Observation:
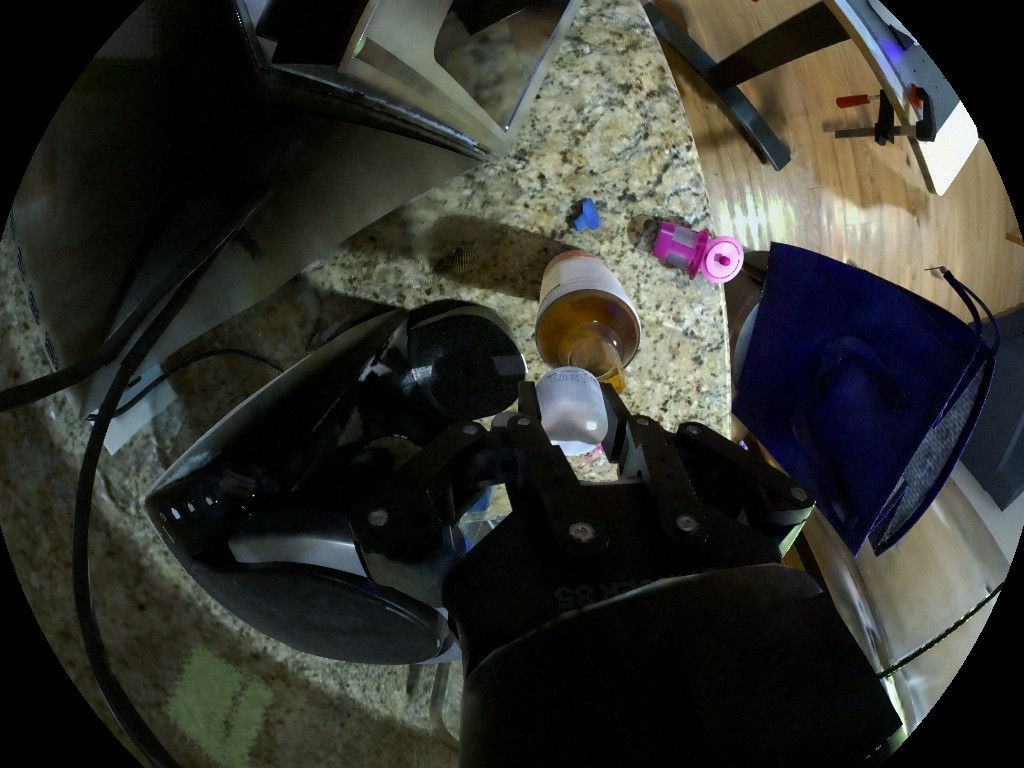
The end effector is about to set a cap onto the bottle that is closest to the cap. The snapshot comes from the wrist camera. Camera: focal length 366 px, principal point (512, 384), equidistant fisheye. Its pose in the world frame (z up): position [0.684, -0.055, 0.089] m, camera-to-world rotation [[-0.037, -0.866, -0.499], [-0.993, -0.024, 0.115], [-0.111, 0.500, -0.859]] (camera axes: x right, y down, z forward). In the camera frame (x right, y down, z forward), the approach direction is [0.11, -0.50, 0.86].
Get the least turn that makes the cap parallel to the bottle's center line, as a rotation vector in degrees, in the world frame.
[-3, 6, 0]
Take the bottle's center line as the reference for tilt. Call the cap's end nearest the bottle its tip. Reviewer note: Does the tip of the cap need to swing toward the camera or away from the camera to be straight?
The tip needs to swing 6° away from the camera.
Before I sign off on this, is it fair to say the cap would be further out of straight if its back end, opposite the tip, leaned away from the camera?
Yes
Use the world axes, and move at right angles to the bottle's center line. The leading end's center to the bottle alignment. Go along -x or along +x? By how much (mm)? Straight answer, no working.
+x, 0.7 mm
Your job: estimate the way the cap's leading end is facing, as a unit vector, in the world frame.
[0.10, 0.05, -0.99]
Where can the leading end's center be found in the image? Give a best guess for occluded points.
(567, 394)
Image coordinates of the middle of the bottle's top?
(600, 383)
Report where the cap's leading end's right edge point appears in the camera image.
(601, 390)
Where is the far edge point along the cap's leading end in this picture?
(571, 420)
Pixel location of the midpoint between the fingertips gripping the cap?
(562, 400)
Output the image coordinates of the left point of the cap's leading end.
(534, 399)
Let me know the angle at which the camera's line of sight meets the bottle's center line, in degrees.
31°
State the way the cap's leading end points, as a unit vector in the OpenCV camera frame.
[0.06, -0.58, 0.81]
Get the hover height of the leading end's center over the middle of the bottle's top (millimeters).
10.0 mm
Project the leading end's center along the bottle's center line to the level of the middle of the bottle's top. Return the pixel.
(567, 383)
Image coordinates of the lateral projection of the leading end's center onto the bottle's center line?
(602, 394)
